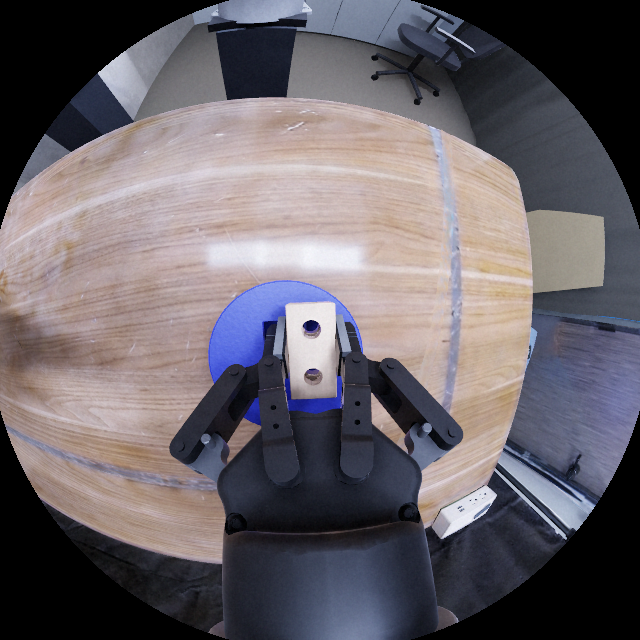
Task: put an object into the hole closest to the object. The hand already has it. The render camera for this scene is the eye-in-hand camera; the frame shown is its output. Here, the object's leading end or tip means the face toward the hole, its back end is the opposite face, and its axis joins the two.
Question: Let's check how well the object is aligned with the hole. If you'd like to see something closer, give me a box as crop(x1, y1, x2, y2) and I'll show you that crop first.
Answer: crop(190, 240, 400, 450)
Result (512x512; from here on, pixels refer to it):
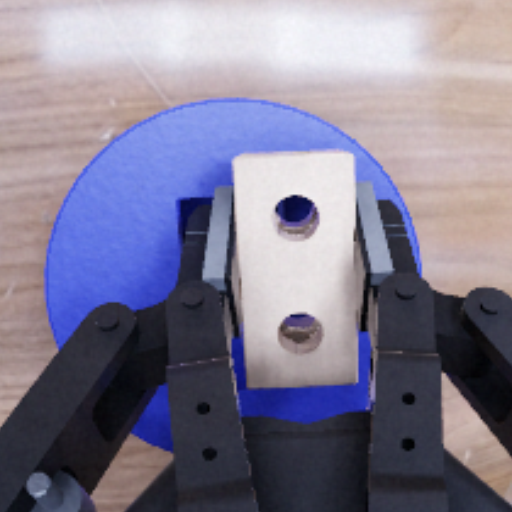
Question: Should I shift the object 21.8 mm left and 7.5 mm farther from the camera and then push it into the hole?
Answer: No. Swing the object's back end 7 deg right and 3 deg farther from the camera, pivoting on its leading end. Then make that move, and slide it straight in.
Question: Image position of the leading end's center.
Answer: (295, 252)
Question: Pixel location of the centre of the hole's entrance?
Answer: (236, 297)
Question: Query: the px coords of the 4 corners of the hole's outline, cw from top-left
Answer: (175, 198), (282, 192), (293, 384), (195, 393)
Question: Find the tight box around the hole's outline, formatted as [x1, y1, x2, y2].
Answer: [175, 192, 293, 393]
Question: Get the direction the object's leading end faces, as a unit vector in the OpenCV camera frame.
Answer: [-0.06, -0.11, 0.99]
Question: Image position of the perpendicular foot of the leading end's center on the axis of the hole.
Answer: (237, 301)
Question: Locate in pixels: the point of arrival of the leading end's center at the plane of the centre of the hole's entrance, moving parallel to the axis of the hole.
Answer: (293, 250)
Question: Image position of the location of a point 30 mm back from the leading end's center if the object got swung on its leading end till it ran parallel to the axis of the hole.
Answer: (313, 277)
